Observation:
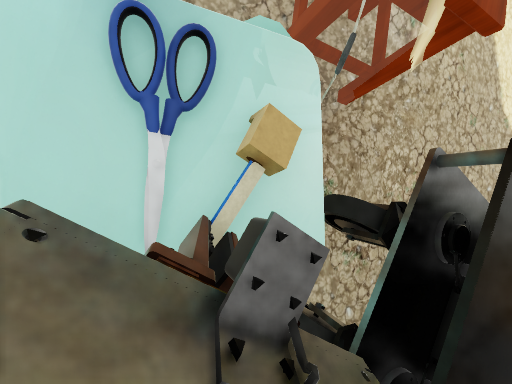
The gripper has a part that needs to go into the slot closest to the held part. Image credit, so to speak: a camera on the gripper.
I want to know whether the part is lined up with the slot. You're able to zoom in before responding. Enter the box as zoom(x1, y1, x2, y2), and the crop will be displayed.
zoom(200, 130, 300, 230)
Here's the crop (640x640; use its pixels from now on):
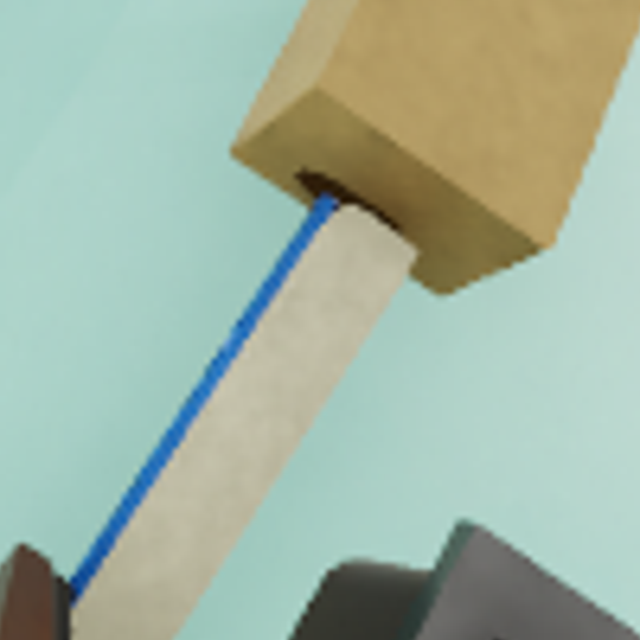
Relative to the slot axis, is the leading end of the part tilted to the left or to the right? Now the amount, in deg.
7.8° right
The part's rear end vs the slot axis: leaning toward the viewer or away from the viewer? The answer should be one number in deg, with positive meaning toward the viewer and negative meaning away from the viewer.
-16.0
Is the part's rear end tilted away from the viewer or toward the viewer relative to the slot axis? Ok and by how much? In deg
16.0° away
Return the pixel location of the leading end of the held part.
[373, 220]
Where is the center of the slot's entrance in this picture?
[351, 207]
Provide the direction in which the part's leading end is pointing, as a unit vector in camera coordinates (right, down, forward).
[0.53, -0.84, 0.12]
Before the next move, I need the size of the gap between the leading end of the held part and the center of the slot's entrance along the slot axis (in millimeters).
1
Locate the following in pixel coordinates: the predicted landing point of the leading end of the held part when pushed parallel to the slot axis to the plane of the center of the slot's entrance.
[377, 211]
